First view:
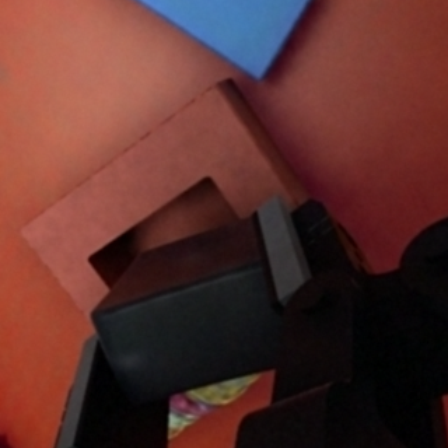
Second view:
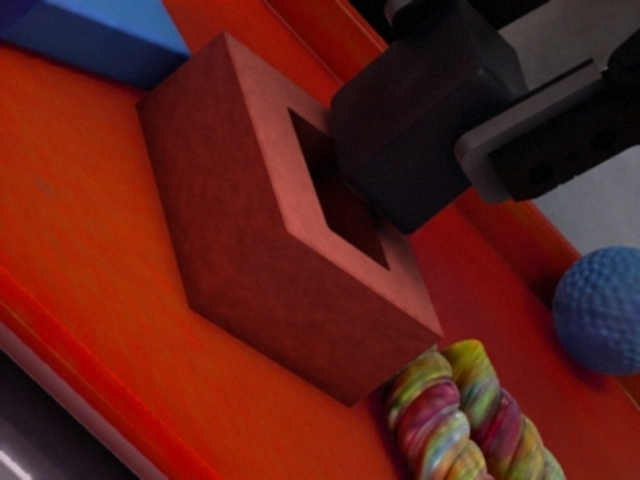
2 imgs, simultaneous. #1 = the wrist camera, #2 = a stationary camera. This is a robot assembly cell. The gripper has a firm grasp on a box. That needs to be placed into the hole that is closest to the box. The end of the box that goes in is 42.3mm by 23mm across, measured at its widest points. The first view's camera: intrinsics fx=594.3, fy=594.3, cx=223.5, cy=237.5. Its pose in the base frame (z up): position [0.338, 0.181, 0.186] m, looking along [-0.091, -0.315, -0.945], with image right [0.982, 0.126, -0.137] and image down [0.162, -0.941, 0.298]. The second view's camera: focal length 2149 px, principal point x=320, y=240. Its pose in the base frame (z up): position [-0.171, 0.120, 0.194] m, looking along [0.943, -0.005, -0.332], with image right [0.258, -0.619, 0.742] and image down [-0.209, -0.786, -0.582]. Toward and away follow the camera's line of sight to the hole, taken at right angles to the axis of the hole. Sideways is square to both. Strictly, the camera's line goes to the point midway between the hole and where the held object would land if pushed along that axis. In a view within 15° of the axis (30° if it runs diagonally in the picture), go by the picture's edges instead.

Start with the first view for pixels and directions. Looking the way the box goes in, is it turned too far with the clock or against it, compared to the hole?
With it
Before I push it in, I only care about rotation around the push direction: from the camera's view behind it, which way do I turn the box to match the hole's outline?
Counterclockwise
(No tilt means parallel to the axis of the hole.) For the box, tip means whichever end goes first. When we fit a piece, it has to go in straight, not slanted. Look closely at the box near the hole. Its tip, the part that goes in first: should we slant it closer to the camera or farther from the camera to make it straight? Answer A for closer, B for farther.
A
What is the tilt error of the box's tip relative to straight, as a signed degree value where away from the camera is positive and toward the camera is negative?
+2°
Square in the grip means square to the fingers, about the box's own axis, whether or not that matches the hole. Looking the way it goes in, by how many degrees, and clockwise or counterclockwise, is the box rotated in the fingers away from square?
It's rotated 19° clockwise away from square.
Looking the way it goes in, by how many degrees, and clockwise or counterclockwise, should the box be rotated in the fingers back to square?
It should be rotated 19° counterclockwise back to square.
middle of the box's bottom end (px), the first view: x=225, y=267
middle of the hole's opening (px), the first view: x=170, y=253
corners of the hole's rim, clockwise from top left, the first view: x=85, y=258, x=208, y=174, x=260, y=247, x=136, y=324
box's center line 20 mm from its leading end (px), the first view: x=215, y=294
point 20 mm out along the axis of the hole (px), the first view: x=152, y=279
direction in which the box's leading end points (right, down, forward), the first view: [0.13, -0.27, 0.95]
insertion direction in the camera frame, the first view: [0.14, -0.30, 0.94]
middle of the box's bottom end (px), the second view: x=364, y=168
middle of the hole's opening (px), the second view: x=338, y=187
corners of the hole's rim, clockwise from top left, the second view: x=285, y=105, x=348, y=151, x=392, y=273, x=328, y=228
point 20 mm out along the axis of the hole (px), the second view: x=402, y=137
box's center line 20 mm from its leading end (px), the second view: x=426, y=117
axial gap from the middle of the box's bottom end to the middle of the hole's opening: 3 mm
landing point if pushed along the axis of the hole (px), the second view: x=355, y=176
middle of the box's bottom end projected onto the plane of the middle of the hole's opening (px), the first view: x=227, y=263
